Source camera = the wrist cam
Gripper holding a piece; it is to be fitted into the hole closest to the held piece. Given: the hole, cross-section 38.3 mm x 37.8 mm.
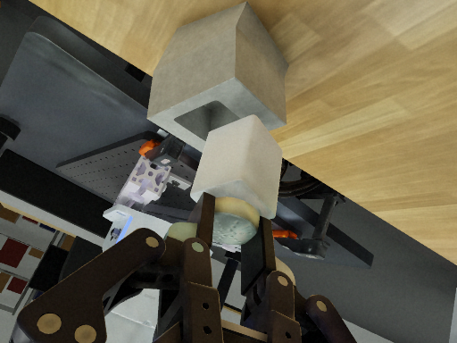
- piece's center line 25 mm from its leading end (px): [239, 171]
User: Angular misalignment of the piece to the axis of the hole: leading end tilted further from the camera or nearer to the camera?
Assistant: further
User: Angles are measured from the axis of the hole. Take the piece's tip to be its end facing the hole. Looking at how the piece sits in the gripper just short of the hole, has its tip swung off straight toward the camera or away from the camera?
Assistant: Its tip has swung 14.0° away from the camera.
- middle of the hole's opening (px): [212, 123]
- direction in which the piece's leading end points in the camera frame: [0.18, -0.75, 0.63]
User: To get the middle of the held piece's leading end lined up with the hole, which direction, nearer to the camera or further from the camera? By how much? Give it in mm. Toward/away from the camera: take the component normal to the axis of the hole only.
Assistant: further, 8.8 mm
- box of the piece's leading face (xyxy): [207, 111, 284, 166]
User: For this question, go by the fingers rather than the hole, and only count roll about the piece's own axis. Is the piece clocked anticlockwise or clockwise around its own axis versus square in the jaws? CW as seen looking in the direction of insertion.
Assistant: clockwise
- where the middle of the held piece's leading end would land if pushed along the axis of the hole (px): [246, 117]
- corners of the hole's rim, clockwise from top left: [171, 119], [216, 99], [251, 127], [208, 143]
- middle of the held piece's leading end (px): [246, 141]
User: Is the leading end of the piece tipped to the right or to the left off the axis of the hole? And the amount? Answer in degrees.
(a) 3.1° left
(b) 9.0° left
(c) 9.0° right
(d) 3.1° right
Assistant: c
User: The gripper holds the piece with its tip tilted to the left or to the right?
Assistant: The tip is tilted to the right.
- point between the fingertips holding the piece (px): [228, 219]
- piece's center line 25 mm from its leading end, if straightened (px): [246, 177]
